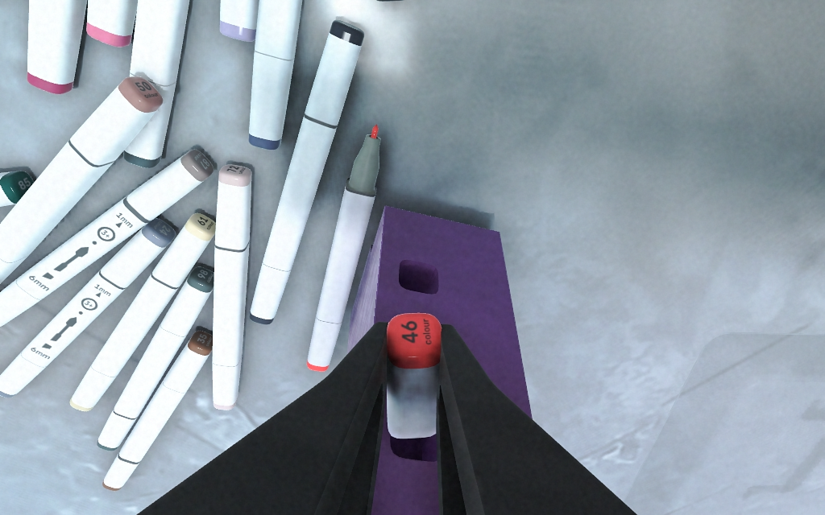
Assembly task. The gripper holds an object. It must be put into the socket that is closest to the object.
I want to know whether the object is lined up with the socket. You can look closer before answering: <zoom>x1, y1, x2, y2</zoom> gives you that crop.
<zoom>320, 300, 530, 510</zoom>
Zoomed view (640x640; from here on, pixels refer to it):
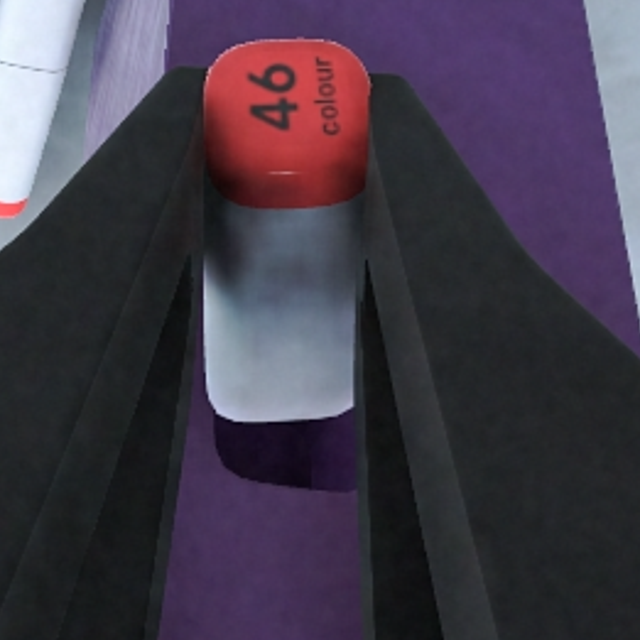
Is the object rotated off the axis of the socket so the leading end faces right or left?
right
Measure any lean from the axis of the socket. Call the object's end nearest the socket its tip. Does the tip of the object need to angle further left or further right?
Further left
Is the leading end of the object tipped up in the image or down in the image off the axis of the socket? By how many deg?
down, 2°
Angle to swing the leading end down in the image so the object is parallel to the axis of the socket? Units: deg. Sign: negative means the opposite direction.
-2
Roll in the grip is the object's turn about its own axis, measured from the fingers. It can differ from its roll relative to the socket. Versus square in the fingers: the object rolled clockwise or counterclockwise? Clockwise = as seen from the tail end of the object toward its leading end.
counterclockwise
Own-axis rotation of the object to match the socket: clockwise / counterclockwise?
clockwise
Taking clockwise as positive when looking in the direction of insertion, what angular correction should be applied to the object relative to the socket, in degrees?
5°
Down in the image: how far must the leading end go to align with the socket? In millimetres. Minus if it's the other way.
0
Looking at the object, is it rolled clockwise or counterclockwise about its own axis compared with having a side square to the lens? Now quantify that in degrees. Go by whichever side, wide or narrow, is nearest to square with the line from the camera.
counterclockwise, 5°
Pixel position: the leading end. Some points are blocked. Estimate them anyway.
(281, 347)
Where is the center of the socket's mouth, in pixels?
(296, 402)
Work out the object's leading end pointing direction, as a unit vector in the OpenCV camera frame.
[-0.02, 0.73, 0.68]
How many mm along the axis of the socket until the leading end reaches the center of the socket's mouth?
10 mm
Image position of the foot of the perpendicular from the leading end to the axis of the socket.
(326, 356)
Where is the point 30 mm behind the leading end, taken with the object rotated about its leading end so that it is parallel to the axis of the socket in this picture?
(383, 176)
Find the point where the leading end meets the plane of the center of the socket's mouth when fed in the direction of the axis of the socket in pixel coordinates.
(252, 395)
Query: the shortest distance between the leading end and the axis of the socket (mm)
4 mm
